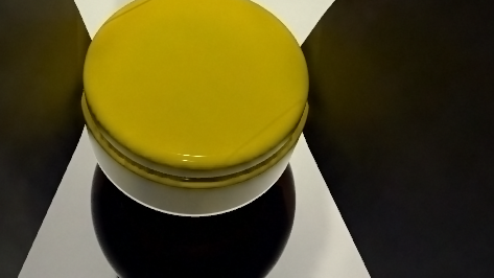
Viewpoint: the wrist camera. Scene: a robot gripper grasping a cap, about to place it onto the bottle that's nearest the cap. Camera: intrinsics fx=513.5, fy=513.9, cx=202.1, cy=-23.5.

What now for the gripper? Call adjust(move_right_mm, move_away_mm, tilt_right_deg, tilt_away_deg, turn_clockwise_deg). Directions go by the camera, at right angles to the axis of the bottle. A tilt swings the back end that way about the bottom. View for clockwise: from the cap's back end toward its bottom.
adjust(0.0, -5.3, -3, -14, 0)
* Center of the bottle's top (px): [193, 155]
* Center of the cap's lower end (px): [193, 112]
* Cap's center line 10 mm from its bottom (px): [195, 79]
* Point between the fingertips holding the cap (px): [189, 71]
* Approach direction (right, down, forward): [-0.01, 0.58, 0.82]
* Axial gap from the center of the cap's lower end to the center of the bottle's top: 9.7 mm
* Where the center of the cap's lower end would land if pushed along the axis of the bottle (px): [193, 129]
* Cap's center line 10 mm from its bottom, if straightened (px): [193, 91]
